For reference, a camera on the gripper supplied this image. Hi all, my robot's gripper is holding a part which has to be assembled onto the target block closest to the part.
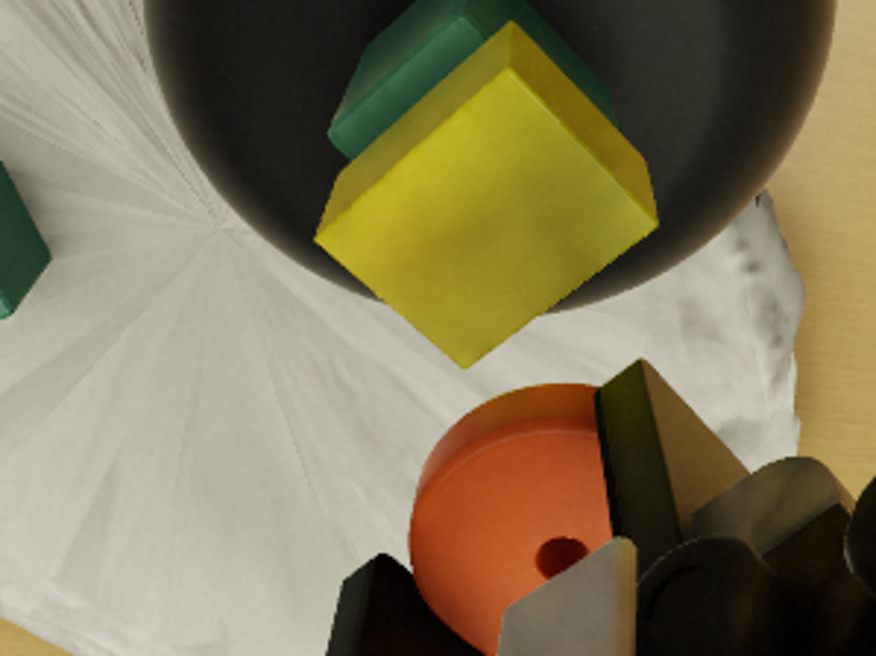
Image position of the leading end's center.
[562, 508]
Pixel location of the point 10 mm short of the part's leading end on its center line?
[563, 555]
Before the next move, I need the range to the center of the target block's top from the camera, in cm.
13.6 cm
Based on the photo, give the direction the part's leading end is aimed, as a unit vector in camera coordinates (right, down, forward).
[0.03, -0.44, 0.90]
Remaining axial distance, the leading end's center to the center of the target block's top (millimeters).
26 mm
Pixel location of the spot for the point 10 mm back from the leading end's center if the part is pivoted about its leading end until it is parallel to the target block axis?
[563, 567]
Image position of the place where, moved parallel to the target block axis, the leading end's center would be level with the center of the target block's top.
[559, 382]
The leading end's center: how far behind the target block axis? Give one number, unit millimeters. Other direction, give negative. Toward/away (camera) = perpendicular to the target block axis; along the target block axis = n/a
24
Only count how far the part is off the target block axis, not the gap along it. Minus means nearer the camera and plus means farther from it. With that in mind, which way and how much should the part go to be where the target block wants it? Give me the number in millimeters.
-24 mm
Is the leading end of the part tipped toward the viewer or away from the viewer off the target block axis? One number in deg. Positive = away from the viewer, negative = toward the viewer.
10
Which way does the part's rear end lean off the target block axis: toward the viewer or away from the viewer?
toward
